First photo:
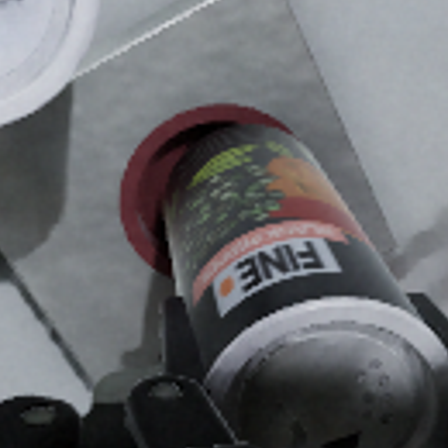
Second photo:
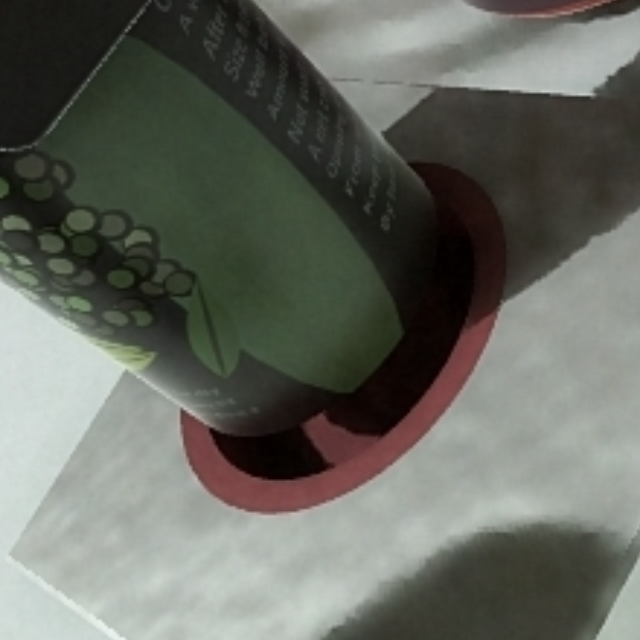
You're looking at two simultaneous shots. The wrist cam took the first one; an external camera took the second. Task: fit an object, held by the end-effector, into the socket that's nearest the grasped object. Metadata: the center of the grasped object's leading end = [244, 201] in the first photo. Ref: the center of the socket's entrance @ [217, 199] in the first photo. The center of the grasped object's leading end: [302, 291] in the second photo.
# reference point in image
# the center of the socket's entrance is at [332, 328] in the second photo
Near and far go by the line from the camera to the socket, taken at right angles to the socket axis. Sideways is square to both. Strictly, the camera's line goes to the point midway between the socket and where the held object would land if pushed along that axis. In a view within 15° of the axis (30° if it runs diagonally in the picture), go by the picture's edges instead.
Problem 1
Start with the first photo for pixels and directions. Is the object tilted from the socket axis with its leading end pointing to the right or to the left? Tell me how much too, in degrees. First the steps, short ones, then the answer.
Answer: Leading end at [244, 201]
50 mm back along its center line: [282, 300]
If it were straight, that would be at [290, 297]
The difference has a component of 8.0 px to the left
At about 5.03 px/mm, that's 8.0 / 5.03 = 1.6 mm
Its tail end leans asin(1.6 / 50) = 2° that way, so its leading end points to the right
Answer: 2 degrees right

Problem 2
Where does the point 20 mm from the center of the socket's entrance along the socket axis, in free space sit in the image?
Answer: [230, 232]

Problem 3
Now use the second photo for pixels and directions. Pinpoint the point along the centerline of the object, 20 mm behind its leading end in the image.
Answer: [197, 202]

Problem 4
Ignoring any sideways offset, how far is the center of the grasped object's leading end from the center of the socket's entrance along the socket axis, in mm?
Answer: 2.6 mm

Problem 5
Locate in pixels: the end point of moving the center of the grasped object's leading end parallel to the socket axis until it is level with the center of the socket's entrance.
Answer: [314, 302]

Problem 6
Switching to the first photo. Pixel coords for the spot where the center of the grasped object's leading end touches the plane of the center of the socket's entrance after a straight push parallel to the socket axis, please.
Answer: [242, 197]

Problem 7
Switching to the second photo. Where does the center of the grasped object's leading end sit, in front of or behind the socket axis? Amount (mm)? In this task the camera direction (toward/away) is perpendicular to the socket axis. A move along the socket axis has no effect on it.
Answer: 6.3 mm behind

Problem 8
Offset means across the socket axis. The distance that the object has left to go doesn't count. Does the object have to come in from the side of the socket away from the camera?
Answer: Yes
